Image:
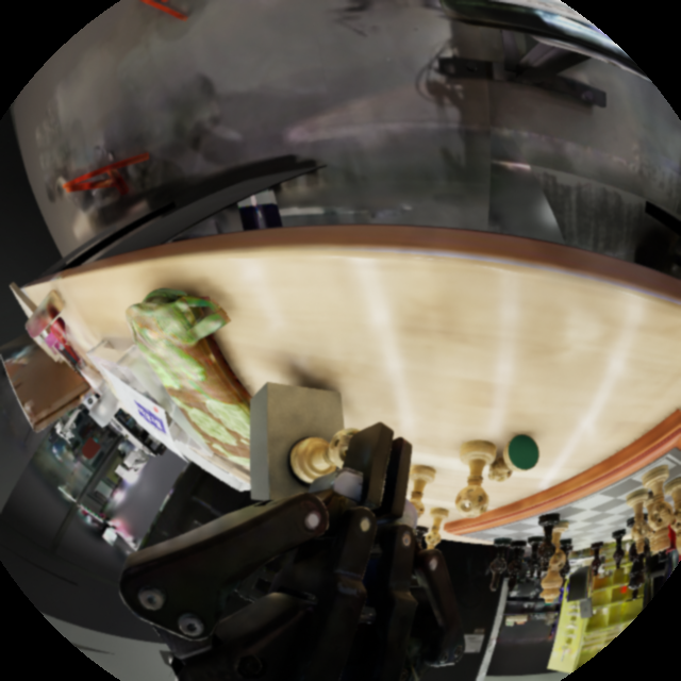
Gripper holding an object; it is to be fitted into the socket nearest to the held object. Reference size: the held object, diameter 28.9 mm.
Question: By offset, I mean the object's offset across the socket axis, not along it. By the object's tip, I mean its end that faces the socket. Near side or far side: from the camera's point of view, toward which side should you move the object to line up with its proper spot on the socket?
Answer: Far side
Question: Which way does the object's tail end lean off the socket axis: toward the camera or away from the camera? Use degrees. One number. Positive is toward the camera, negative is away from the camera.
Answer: -1
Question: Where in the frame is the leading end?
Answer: (311, 460)
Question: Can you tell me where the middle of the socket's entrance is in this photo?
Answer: (312, 463)
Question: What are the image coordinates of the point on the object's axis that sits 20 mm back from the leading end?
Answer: (328, 456)
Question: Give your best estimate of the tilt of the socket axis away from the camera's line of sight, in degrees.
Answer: 28°
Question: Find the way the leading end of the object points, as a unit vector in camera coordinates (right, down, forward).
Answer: [-0.56, 0.47, 0.68]
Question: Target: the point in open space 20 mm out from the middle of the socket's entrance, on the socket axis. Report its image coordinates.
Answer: (328, 459)
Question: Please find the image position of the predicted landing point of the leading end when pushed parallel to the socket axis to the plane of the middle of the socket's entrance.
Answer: (309, 461)
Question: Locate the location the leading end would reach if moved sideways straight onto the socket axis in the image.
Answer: (314, 463)
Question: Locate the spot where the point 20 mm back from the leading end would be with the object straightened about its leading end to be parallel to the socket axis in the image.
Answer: (327, 456)
